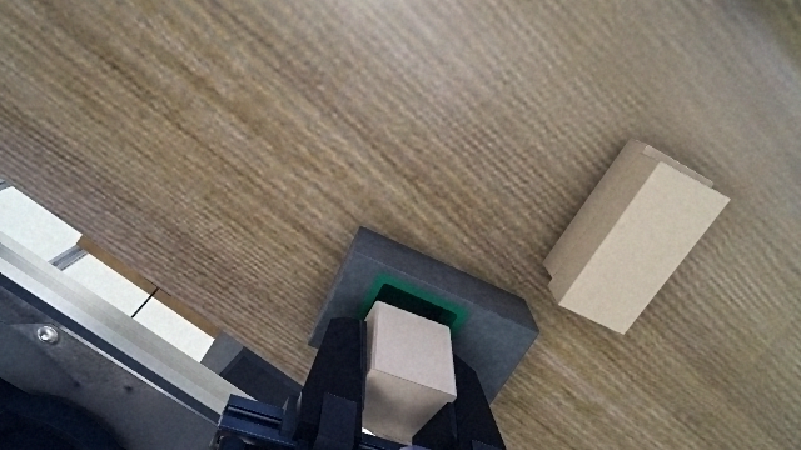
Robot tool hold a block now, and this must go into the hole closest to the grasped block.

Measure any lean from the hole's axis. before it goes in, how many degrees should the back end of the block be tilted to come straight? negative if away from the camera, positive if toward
+12.8°

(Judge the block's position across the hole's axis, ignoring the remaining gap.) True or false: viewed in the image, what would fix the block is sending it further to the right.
True

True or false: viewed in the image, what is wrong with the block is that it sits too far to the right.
False

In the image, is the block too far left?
Yes
